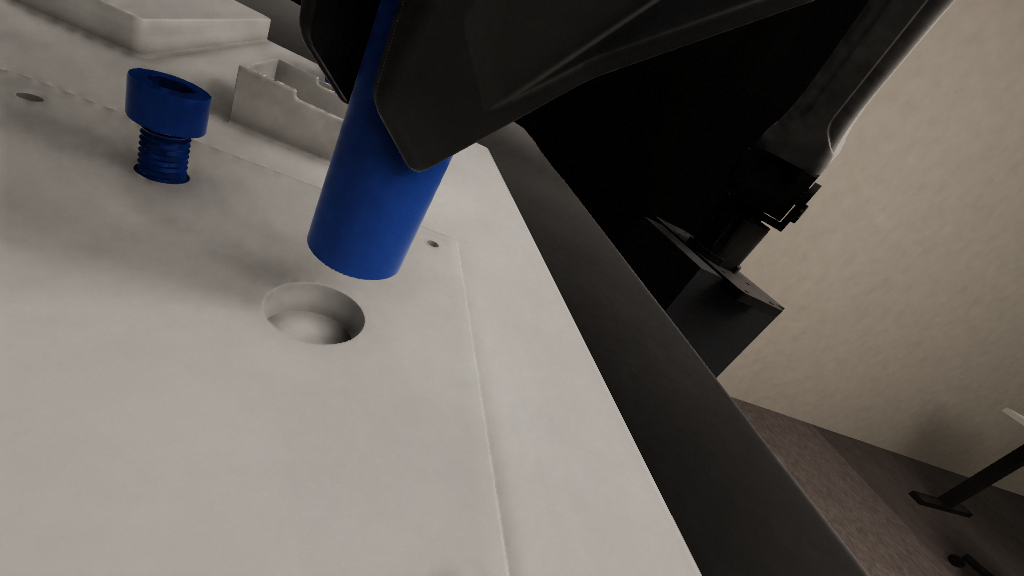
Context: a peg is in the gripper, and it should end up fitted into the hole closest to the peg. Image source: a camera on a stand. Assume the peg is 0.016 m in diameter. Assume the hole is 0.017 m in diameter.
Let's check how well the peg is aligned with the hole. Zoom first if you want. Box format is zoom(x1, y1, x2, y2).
zoom(140, 90, 490, 440)
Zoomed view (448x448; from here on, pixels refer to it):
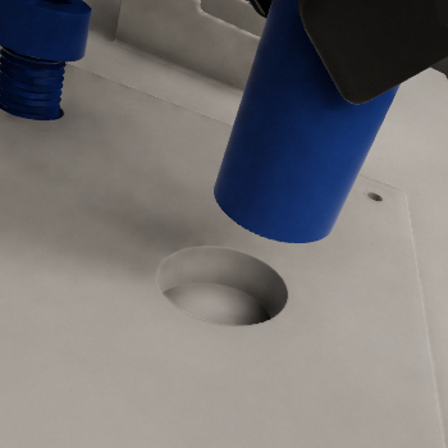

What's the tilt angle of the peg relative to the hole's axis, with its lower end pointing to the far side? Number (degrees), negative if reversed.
+3

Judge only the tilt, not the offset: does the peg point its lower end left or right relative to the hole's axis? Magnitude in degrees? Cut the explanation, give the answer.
Left, 1 degree

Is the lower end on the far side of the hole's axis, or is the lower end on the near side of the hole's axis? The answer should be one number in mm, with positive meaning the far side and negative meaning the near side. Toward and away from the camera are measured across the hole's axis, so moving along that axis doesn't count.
+1.2

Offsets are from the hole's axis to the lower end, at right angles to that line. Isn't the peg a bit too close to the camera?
No

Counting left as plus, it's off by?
-2.8 mm

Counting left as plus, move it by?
2.8 mm
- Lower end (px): (276, 207)
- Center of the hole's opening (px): (226, 282)
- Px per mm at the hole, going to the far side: 4.4
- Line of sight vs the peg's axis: 57 degrees
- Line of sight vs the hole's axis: 52 degrees

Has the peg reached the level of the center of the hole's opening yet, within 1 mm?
No
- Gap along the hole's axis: 13.8 mm
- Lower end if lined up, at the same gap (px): (253, 204)
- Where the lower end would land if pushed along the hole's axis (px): (248, 283)
